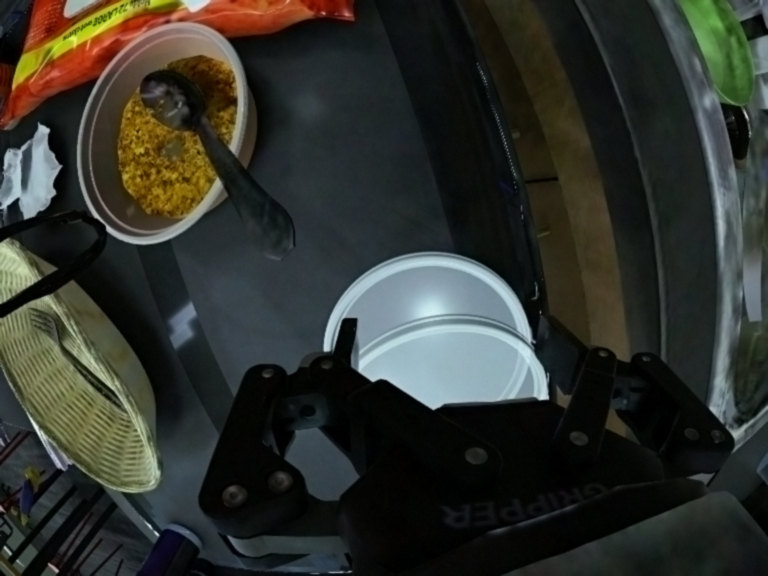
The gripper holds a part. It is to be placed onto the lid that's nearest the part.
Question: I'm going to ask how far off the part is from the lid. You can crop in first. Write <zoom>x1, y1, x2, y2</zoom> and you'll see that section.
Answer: <zoom>280, 176, 680, 576</zoom>
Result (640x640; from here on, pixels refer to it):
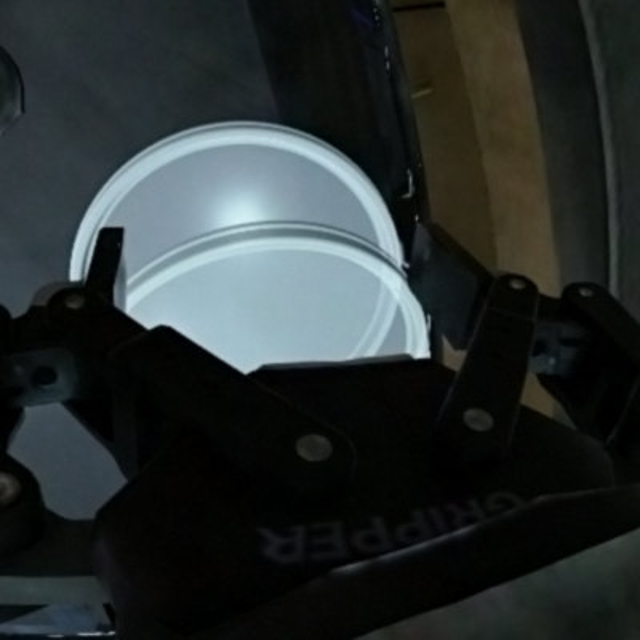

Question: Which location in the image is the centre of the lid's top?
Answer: [240, 299]

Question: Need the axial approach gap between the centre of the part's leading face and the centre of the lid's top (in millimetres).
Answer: 11.4

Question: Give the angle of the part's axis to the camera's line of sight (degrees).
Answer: 45

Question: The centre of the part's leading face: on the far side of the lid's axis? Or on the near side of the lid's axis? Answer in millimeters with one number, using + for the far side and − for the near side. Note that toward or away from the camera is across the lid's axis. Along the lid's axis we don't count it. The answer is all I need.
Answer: 24.5

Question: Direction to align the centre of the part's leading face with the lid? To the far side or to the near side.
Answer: near side

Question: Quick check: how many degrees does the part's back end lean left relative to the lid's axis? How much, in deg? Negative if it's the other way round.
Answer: -1

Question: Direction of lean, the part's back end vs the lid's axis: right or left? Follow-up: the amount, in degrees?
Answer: 1 degree right

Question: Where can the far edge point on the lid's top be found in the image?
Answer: [266, 426]

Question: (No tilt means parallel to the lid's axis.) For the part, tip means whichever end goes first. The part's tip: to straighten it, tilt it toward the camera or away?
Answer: Away, by 10°.

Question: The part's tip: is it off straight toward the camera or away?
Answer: Toward, by 10°.

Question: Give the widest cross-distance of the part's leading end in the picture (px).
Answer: 344

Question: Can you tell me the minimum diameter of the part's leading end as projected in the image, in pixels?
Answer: 247

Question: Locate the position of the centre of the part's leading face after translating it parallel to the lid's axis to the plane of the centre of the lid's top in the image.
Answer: [255, 356]

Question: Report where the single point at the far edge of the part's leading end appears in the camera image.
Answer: [277, 469]

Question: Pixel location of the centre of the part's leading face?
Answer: [259, 374]
